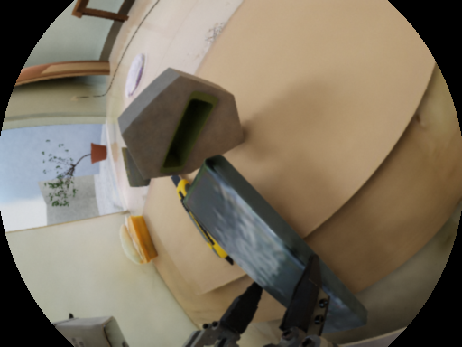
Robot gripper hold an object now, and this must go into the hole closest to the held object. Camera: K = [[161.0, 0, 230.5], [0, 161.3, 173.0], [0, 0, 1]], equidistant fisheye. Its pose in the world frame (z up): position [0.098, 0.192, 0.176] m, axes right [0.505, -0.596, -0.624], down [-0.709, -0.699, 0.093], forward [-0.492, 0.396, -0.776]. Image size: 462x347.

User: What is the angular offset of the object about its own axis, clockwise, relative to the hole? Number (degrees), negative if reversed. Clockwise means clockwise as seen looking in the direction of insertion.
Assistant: -6
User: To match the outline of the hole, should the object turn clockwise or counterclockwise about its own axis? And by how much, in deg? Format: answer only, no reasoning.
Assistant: clockwise, 6 deg
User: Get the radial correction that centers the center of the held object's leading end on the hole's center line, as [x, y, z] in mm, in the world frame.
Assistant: [30.0, 0.0, 17.7]
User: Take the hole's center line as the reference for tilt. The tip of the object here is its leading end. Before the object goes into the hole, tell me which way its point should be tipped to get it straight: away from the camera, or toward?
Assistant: Away
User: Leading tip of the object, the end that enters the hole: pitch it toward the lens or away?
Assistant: Away
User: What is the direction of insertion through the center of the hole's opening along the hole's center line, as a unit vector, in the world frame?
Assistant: [0.00, 1.00, 0.00]
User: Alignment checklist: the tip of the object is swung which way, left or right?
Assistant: left
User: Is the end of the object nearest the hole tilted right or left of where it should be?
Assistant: left
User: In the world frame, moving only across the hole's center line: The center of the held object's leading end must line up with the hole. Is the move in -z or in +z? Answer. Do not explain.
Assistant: +z
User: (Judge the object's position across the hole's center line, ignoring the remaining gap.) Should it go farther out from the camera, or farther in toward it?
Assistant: Farther in toward the camera, 33.1 mm.
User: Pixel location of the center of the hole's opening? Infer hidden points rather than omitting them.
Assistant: (185, 137)
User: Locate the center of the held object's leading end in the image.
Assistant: (198, 179)
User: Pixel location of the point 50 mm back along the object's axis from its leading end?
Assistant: (238, 224)
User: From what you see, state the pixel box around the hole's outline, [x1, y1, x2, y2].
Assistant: [162, 97, 214, 168]
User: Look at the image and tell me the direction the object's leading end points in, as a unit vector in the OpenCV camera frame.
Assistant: [-0.67, -0.71, 0.22]
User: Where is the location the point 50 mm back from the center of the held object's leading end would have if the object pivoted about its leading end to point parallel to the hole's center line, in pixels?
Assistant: (234, 227)
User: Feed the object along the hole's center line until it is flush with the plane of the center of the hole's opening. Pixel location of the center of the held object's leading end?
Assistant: (189, 166)
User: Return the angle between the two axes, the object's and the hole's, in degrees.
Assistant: 11 deg
